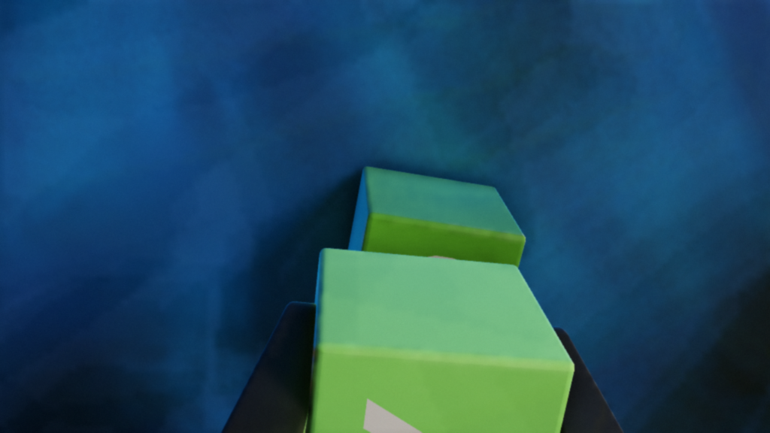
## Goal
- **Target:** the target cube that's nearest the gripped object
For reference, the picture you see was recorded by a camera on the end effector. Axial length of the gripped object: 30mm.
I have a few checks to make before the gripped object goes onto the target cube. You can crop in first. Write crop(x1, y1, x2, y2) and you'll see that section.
crop(150, 23, 560, 433)
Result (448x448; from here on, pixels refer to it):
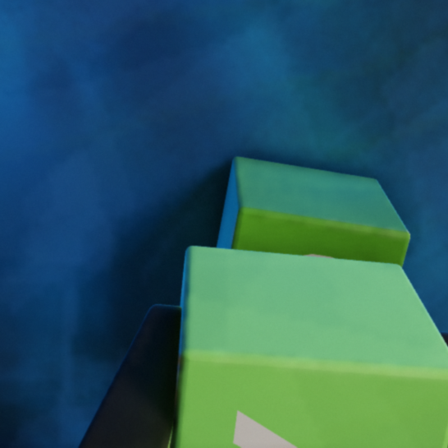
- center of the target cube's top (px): [308, 300]
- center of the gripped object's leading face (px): [281, 350]
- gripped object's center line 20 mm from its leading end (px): [296, 431]
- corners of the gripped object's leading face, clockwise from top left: [186, 243], [401, 262], [366, 446], [167, 432]
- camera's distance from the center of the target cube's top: 14.4 cm
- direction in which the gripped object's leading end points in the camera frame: [-0.06, -0.33, 0.94]
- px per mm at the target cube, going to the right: 5.8
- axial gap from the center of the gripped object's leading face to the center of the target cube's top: 24.8 mm
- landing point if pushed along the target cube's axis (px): [268, 275]

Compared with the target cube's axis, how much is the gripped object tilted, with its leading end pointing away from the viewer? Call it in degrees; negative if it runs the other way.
2

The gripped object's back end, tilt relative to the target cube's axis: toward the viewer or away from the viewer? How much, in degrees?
toward, 2°

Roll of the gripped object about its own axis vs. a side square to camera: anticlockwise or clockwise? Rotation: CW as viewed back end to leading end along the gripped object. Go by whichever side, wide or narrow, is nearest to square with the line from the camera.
clockwise

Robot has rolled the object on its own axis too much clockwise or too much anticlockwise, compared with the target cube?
anticlockwise

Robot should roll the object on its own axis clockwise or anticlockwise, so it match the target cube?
clockwise

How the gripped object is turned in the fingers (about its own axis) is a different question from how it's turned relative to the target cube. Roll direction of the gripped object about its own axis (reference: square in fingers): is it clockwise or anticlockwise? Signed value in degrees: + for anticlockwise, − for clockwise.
1

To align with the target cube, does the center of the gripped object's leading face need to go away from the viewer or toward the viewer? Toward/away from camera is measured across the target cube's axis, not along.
away

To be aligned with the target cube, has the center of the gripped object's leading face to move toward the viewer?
no
